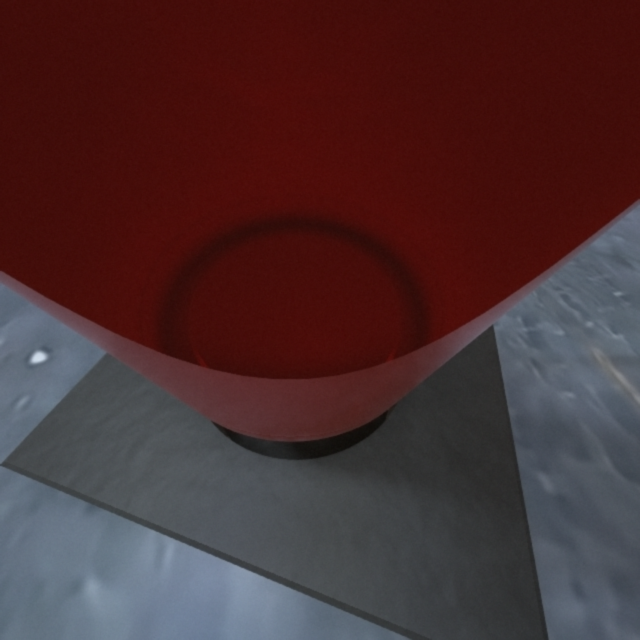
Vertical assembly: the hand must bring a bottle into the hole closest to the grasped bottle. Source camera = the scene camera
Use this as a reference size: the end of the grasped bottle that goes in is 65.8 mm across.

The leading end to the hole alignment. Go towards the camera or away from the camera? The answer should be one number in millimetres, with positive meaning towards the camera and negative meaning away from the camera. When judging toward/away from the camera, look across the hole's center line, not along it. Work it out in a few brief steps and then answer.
Leading end at x=298, y=303, hole at x=302, y=343
Gap along the axis ≈ 20.2 mm
Pushed straight in, it lands at x=302, y=346
Its miss has a component of 2.5 px towards the camera
Scale that way ≈ 2.6 px/mm
Offset = 2.5 / 2.6 = 1.0 mm
=> -1.0
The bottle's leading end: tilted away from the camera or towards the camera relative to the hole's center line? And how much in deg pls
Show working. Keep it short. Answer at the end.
Leading end at x=298, y=303
30 mm back along its center line: x=296, y=193
If it were straight, that would be at x=287, y=182
The difference has a component of 9.9 px towards the camera
At about 2.79 px/mm, that's 9.9 / 2.79 = 3.5 mm
Its back end leans asin(3.5 / 30) = 7° that way, so its leading end points away from the camera
=> Away, 7 degrees
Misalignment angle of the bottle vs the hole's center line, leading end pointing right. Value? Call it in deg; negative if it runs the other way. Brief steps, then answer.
Leading end at x=298, y=303
30 mm back along its center line: x=296, y=193
If it were straight, that would be at x=287, y=182
The difference has a component of 7.5 px right
At about 6.13 px/mm, that's 7.5 / 6.13 = 1.2 mm
Its back end leans asin(1.2 / 30) = 2° that way, so its leading end points left
=> -2
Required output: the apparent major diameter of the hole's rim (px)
214 px
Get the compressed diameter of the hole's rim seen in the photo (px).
183 px
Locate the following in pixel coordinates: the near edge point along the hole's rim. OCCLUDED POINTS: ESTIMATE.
x=312, y=458
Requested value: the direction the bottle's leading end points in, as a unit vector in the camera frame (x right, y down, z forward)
[-0.06, 0.53, 0.84]
